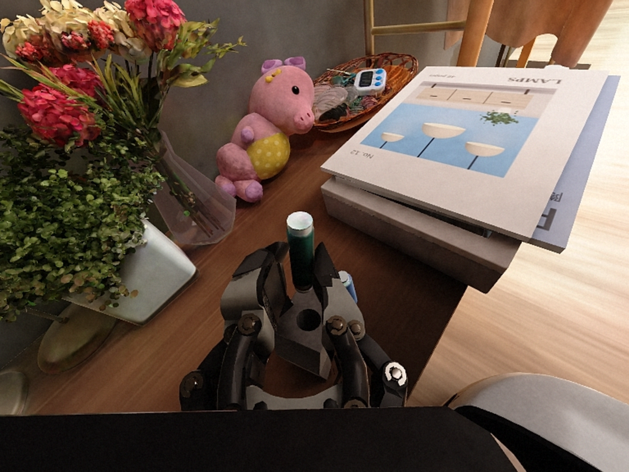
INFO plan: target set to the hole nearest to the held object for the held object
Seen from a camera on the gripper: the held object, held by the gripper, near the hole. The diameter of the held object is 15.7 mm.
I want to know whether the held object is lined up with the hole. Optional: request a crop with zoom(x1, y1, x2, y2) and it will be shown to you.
zoom(210, 190, 380, 360)
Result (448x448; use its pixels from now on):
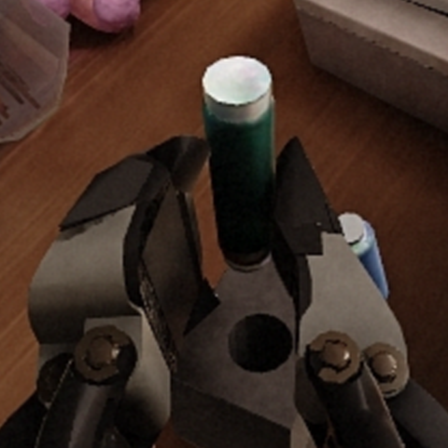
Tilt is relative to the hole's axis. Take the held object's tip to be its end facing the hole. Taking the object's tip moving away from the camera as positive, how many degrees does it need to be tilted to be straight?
-8°
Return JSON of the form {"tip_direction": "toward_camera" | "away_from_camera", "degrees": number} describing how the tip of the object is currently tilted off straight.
{"tip_direction": "away_from_camera", "degrees": 8}
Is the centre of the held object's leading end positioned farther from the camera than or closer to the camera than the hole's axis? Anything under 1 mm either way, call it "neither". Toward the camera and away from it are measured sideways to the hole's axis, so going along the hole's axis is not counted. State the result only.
farther
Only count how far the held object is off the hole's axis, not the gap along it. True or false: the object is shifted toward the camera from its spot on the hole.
False
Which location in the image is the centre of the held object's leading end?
(247, 250)
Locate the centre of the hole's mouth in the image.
(260, 342)
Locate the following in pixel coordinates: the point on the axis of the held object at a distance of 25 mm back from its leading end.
(244, 199)
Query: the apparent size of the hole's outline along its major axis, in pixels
65
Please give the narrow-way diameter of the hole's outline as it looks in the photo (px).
59
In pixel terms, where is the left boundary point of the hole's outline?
(227, 343)
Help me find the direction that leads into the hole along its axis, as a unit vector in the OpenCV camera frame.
[0.00, 0.78, 0.63]
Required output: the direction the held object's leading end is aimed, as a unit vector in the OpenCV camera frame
[0.00, 0.68, 0.74]
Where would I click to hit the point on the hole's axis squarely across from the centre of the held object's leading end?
(258, 286)
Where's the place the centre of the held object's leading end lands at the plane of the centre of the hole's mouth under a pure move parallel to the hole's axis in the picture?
(249, 306)
